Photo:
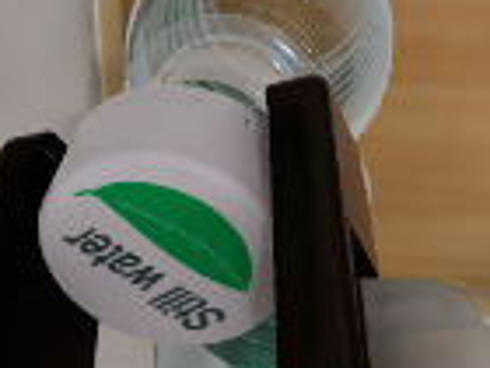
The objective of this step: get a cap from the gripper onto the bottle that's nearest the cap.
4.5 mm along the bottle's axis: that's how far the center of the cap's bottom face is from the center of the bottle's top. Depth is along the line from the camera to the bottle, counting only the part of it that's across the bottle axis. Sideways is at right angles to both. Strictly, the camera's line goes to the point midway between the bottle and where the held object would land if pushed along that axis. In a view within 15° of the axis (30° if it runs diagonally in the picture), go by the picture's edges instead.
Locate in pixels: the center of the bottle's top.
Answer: [202, 153]

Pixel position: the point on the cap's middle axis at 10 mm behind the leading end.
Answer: [166, 232]

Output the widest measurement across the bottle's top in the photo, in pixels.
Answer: 177

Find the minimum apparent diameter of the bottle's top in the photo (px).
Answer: 162

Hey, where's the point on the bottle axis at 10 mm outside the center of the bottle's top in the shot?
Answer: [188, 180]

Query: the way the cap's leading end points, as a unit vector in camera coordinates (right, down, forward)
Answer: [0.22, -0.54, 0.81]

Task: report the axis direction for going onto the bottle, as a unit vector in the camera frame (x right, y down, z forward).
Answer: [0.24, -0.32, 0.92]

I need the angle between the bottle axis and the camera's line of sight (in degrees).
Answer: 23

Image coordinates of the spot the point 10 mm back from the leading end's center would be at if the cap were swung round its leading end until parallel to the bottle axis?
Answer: [165, 216]

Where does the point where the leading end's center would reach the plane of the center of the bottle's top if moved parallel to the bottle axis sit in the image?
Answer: [188, 173]

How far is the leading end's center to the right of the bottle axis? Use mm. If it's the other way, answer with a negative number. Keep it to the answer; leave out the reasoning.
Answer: -1

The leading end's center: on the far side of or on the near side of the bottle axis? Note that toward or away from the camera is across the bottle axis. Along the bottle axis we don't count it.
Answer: Far side

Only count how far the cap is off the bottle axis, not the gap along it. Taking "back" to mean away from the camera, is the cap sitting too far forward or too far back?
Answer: too far back

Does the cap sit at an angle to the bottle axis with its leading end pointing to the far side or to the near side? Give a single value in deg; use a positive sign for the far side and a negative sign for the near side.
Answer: -12

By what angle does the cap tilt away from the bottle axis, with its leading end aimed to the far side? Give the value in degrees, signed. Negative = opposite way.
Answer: -12

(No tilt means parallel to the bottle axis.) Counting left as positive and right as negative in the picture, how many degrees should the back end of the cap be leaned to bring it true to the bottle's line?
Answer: 7°

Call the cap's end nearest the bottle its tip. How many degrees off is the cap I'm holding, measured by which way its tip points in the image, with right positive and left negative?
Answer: -7°
